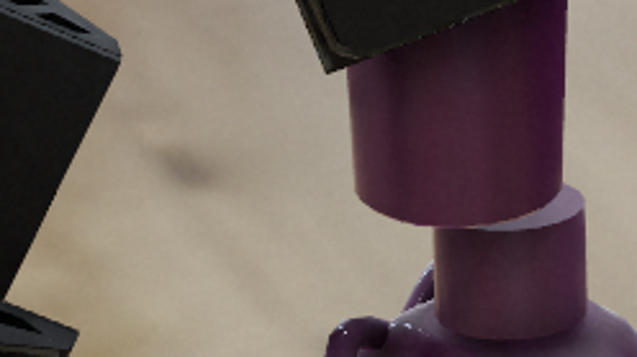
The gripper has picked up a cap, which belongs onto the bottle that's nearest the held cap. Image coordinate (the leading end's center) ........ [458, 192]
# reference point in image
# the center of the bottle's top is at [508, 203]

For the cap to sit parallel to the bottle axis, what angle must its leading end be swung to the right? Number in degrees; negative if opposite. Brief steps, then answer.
Leading end at [458, 192]
10 mm back along its center line: [456, 63]
If it were straight, that would be at [454, 62]
The difference has a component of 2.1 px to the right
At about 13.83 px/mm, that's 2.1 / 13.83 = 0.2 mm
Its back end leans asin(0.2 / 10) = 1° that way, so its leading end points to the left
Answer: +1
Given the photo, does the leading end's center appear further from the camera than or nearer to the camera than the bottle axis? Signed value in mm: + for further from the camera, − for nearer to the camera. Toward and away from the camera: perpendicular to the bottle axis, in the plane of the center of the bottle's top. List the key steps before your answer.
Leading end at [458, 192], bottle at [508, 203]
Gap along the axis ≈ 4.1 mm
Pushed straight on, it lands at [460, 245]
Its miss has a component of 40.6 px nearer to the camera
Scale that way ≈ 4.78 px/mm
Offset = 40.6 / 4.78 = 8.5 mm
Answer: -8.5
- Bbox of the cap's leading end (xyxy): [353, 155, 562, 231]
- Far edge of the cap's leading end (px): [458, 154]
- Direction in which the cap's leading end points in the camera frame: [-0.01, 0.95, 0.31]
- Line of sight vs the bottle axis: 70 degrees
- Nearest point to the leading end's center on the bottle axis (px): [506, 151]
